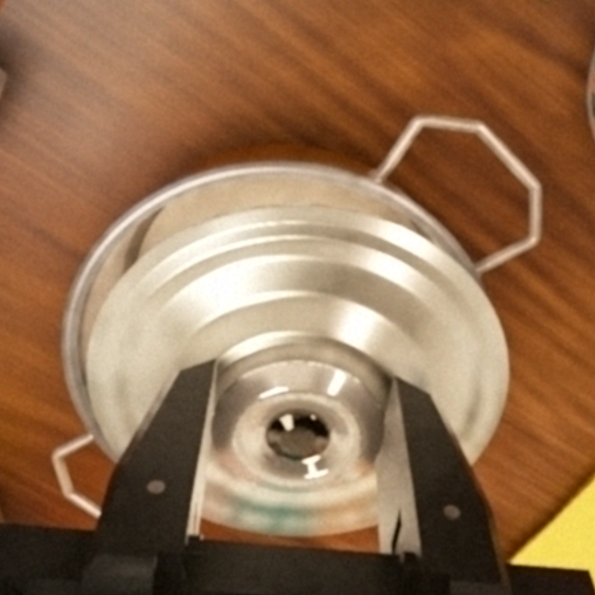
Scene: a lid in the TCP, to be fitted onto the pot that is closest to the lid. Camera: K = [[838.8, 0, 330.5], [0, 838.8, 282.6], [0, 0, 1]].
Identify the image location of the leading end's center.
(299, 387)
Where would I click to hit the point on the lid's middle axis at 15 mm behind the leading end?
(297, 433)
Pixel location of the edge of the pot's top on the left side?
(60, 361)
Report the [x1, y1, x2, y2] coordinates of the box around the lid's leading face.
[89, 200, 505, 530]
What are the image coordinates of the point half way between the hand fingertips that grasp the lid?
(299, 411)
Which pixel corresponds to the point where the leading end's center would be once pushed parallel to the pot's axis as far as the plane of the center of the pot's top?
(299, 366)
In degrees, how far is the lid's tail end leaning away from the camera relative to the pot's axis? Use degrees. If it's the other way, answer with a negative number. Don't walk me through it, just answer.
4
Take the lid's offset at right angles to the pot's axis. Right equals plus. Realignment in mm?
-4.4 mm
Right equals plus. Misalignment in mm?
4.4 mm
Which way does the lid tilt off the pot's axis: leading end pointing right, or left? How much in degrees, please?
0 degrees
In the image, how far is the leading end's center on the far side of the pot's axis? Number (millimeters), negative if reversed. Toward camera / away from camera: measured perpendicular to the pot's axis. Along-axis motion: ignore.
-0.5
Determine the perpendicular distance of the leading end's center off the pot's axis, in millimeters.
4.4 mm
